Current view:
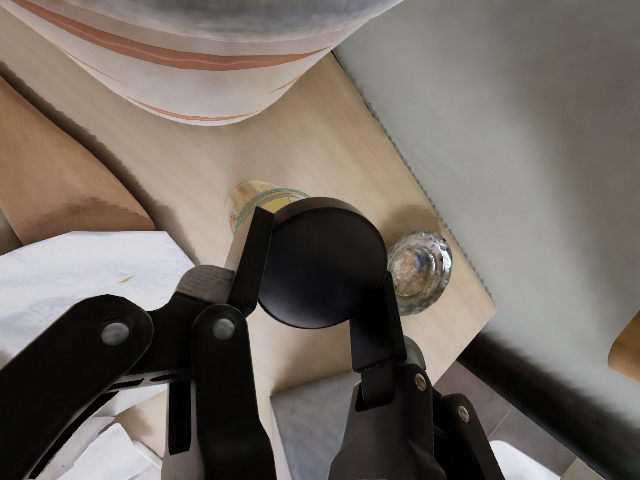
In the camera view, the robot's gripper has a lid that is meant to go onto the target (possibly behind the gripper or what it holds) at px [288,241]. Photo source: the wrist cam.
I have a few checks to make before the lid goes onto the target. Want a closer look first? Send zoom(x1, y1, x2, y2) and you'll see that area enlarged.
zoom(220, 150, 440, 370)
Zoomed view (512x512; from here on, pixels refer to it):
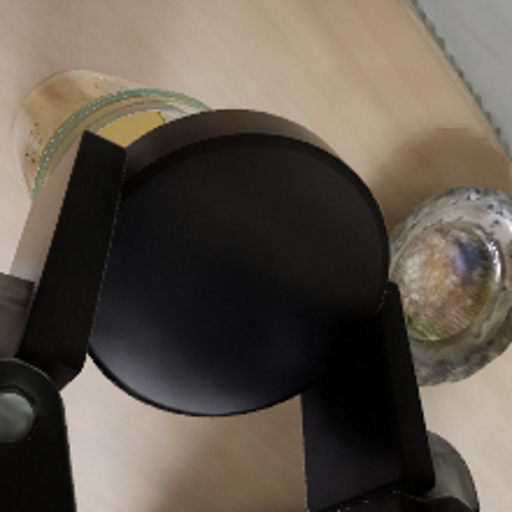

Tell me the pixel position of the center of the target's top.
(160, 213)

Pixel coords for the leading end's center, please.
(223, 253)

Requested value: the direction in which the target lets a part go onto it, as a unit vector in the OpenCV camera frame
[-0.37, -0.26, 0.89]

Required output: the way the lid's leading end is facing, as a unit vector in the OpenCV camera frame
[-0.22, -0.41, 0.89]

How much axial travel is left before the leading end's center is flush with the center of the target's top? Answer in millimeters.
25.4 mm

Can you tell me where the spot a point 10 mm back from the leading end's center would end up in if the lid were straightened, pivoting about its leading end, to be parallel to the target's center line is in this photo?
(246, 273)

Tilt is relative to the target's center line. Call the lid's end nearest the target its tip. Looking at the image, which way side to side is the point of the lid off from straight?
Right

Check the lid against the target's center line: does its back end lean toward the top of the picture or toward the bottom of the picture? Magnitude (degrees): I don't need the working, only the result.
down, 9 degrees

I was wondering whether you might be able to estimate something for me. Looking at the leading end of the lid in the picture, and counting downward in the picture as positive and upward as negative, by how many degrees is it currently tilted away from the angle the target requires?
-9°

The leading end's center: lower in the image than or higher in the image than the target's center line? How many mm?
lower, 0.7 mm

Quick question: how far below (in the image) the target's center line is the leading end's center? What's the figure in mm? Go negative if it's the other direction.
0.7

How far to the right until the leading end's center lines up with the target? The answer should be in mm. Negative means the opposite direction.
-4.1
